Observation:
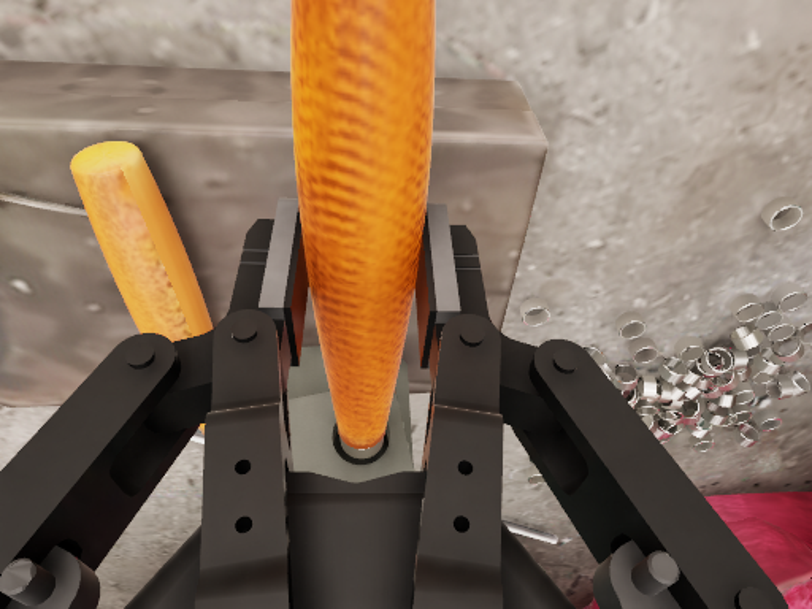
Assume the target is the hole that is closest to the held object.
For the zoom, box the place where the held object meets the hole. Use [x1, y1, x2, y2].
[260, 320, 460, 520]
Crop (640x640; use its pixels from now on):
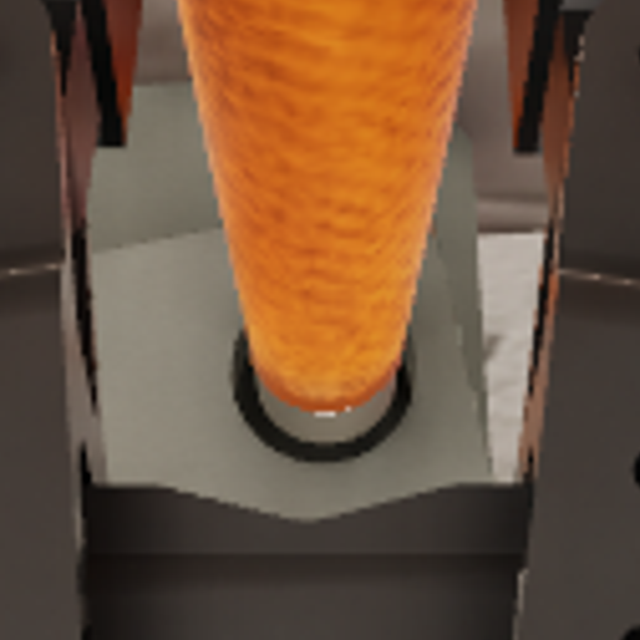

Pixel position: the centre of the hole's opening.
[324, 369]

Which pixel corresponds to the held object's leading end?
[326, 383]

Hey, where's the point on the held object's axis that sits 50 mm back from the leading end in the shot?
[328, 173]

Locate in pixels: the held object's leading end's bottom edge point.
[323, 448]

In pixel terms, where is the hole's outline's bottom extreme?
[320, 464]

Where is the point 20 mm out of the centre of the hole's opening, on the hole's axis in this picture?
[324, 326]

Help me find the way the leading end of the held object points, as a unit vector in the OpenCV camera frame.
[-0.06, 0.63, 0.78]

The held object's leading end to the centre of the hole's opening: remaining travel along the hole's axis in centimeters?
Can't tell exactly when looking along the axis: about 0 to 1.1 cm. A side view would settle it.

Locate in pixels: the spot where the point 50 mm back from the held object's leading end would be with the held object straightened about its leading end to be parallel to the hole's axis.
[328, 263]

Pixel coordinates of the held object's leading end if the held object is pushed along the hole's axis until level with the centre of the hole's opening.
[326, 389]

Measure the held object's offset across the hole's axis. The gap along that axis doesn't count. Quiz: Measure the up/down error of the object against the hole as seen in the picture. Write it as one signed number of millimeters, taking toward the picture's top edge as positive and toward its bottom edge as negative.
-3 mm

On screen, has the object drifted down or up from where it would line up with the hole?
Down

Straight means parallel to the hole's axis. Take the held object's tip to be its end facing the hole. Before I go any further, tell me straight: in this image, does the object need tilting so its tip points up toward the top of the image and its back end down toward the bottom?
Yes

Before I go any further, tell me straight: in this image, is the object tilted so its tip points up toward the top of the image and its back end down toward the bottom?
No
